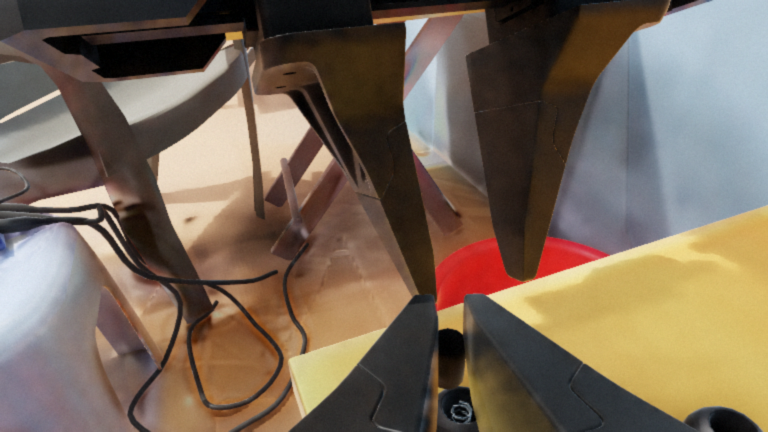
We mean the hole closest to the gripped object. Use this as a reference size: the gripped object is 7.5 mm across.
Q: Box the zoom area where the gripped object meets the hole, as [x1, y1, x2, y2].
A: [380, 282, 530, 432]
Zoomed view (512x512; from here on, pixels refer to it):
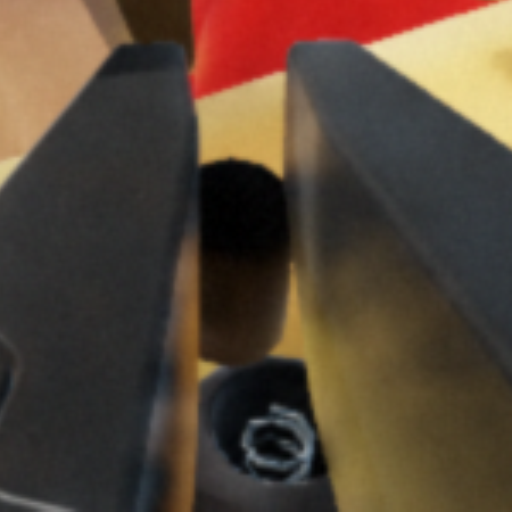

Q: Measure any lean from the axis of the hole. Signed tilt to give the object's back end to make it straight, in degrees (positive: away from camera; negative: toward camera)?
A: +9°

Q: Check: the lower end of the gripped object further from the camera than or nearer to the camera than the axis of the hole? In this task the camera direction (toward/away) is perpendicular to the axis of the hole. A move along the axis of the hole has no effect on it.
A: Further

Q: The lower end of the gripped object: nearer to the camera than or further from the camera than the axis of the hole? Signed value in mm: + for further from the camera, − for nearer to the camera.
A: 2

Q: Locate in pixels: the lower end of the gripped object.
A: [227, 318]

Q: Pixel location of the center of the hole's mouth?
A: [280, 422]

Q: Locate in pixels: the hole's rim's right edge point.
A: [349, 429]

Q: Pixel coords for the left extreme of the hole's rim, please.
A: [211, 415]

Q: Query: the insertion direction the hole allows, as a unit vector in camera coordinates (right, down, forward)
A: [0.04, 0.85, 0.53]

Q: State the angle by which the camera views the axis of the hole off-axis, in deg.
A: 38

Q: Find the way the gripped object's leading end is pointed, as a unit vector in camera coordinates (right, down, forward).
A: [0.04, 0.76, 0.65]

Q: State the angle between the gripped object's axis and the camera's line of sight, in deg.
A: 32

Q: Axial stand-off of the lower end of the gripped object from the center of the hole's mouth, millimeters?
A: 8 mm

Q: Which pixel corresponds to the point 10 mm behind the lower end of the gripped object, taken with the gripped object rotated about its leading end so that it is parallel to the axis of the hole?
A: [231, 210]

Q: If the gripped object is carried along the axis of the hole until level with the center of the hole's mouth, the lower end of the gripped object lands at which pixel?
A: [224, 397]
